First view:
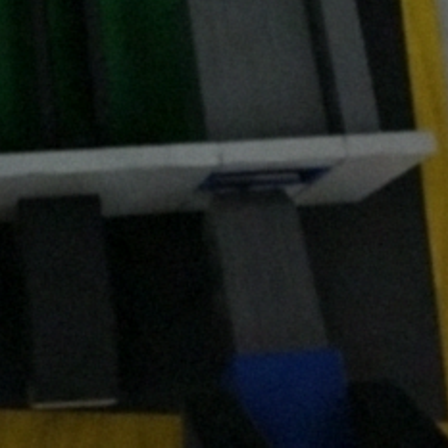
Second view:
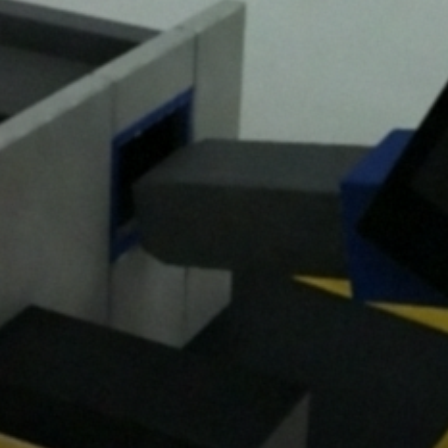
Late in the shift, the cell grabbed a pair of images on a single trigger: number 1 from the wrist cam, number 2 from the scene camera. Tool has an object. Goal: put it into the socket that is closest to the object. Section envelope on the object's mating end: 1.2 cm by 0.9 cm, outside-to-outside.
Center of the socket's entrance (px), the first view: [263, 178]
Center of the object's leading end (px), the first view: [243, 197]
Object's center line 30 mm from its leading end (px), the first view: [288, 418]
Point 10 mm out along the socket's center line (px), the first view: [275, 250]
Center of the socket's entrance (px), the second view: [153, 173]
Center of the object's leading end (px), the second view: [159, 198]
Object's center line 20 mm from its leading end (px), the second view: [342, 210]
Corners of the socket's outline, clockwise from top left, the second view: [121, 148], [185, 105], [182, 196], [119, 244]
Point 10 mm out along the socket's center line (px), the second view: [240, 195]
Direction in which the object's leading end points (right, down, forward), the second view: [-0.90, -0.04, 0.43]
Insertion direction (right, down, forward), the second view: [-0.90, -0.21, 0.37]
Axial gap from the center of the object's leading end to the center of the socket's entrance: 2.4 mm
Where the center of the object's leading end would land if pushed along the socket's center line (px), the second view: [138, 193]
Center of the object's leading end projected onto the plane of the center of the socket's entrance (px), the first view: [241, 181]

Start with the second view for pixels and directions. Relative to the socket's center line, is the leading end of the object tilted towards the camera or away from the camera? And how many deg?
Away, 5°

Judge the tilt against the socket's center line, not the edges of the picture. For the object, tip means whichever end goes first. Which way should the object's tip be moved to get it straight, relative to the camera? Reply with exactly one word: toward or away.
toward

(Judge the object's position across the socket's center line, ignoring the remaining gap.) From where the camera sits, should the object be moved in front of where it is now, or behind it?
behind

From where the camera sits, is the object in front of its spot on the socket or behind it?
in front

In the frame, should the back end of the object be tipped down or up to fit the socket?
down

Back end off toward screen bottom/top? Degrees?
Toward screen top, 9°

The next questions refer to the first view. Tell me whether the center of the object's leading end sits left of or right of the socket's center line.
Left

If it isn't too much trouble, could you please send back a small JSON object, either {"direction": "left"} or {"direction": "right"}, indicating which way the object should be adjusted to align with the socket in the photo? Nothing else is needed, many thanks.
{"direction": "right"}
